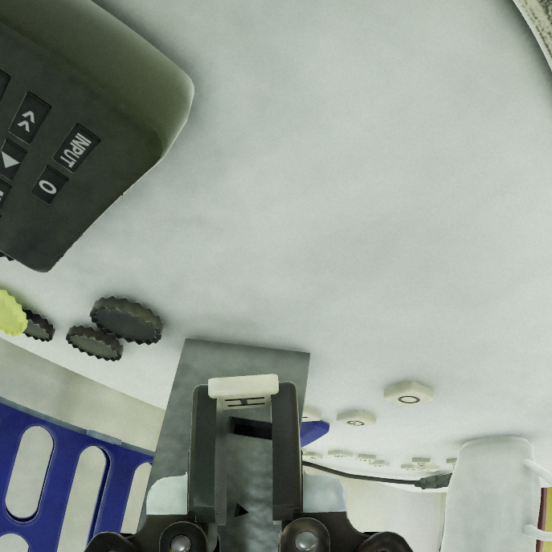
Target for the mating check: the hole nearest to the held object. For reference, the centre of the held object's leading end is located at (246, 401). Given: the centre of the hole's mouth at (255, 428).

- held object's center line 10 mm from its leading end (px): (244, 393)
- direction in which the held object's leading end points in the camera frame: [0.10, 0.37, 0.93]
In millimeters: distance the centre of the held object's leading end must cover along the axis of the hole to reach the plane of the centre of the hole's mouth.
Hard to tell when looking along the axis: about 17 to 32 mm. A look from the side would help.
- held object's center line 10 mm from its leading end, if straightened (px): (243, 391)
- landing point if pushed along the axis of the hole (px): (254, 421)
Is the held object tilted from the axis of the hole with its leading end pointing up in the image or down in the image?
up
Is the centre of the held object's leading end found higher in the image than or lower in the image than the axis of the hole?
higher
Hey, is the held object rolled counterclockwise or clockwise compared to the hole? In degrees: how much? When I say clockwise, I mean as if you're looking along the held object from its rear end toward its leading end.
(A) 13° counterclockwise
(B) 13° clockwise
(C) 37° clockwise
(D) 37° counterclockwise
A
